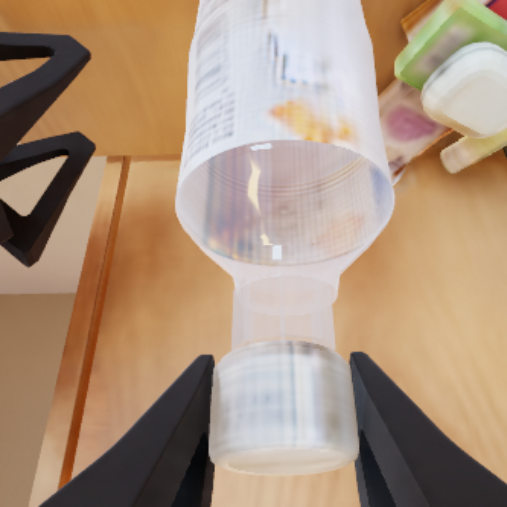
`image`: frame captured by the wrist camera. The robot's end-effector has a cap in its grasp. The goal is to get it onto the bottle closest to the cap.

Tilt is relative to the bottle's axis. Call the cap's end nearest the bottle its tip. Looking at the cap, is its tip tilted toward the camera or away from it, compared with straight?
away
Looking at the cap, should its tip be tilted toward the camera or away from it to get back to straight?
toward
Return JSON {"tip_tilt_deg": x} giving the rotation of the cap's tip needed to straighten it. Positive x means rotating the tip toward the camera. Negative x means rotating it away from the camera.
{"tip_tilt_deg": 8.2}
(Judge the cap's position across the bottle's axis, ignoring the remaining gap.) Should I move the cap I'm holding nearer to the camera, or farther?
I should move it farther.
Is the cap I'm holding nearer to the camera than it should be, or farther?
It's nearer than it should be.
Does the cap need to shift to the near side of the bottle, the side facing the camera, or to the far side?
far
